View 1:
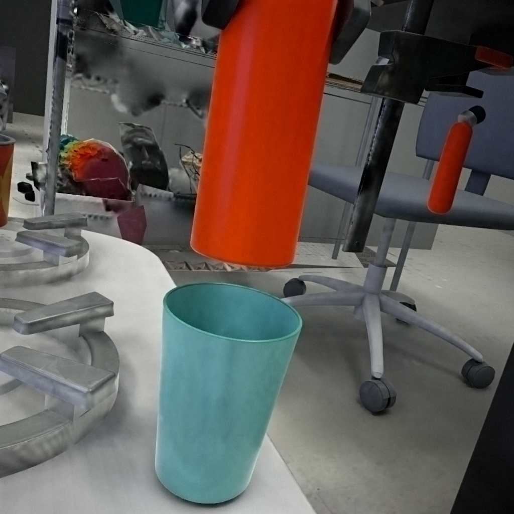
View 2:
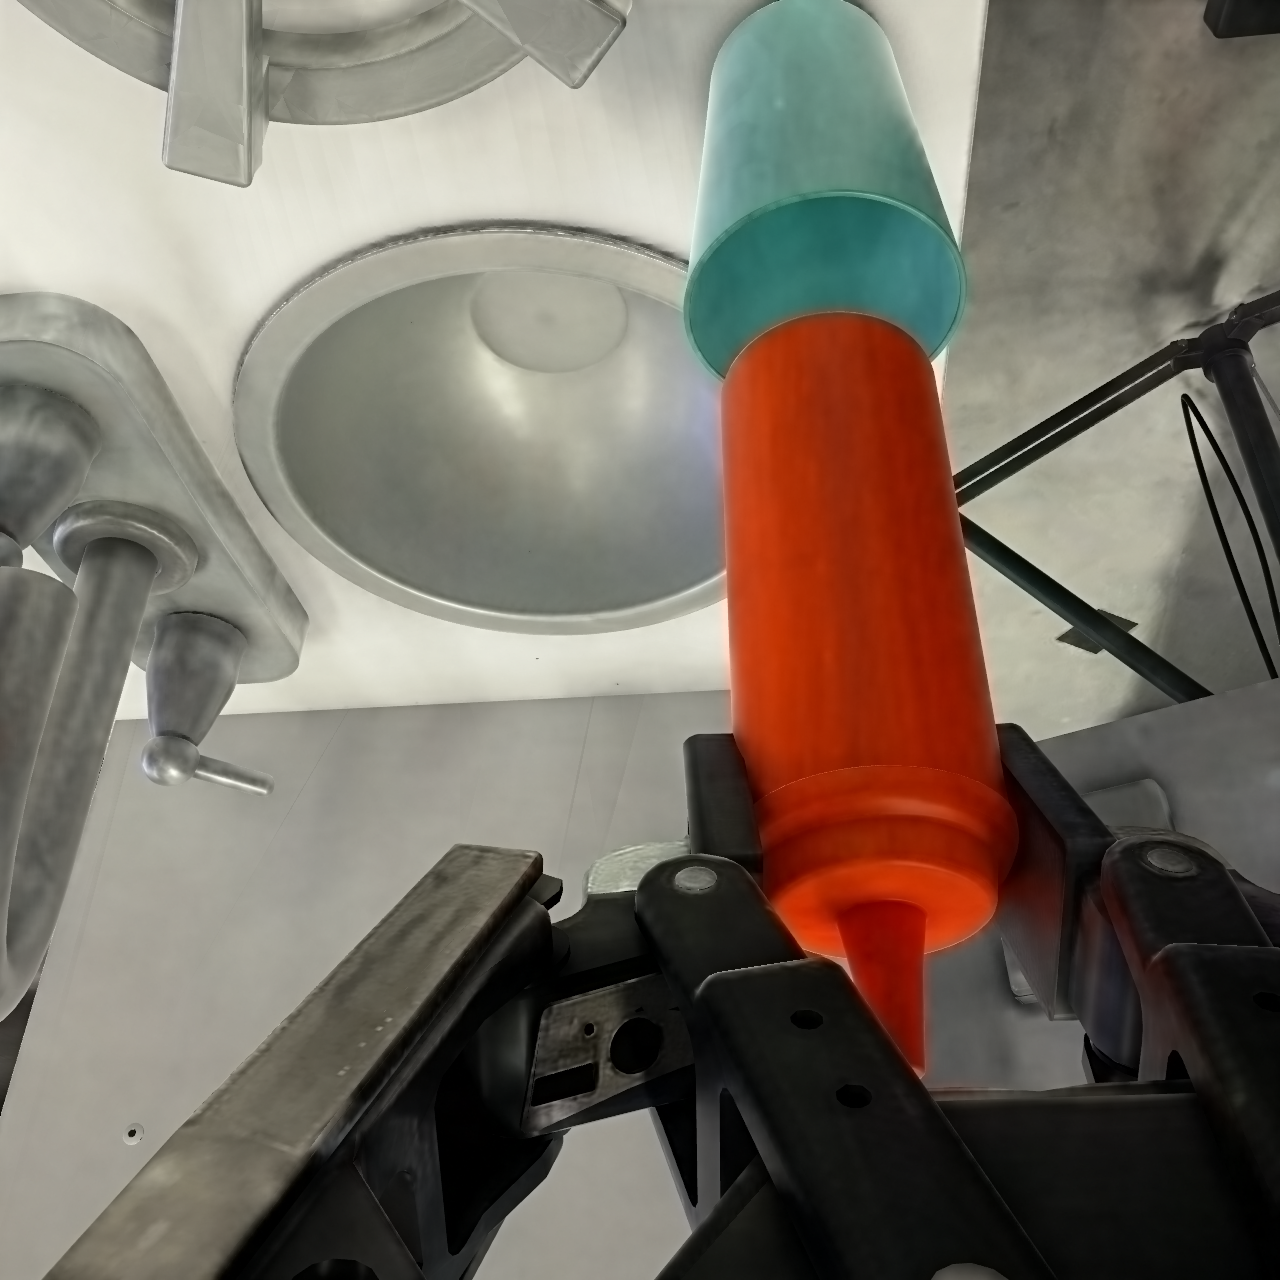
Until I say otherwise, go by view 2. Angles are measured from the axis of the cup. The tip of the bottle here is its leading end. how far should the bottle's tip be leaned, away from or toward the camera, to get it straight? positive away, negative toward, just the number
-4°
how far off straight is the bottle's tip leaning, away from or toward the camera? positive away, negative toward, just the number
+4°
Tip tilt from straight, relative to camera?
4° away from the camera.
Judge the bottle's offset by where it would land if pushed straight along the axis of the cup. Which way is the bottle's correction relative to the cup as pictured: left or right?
Right
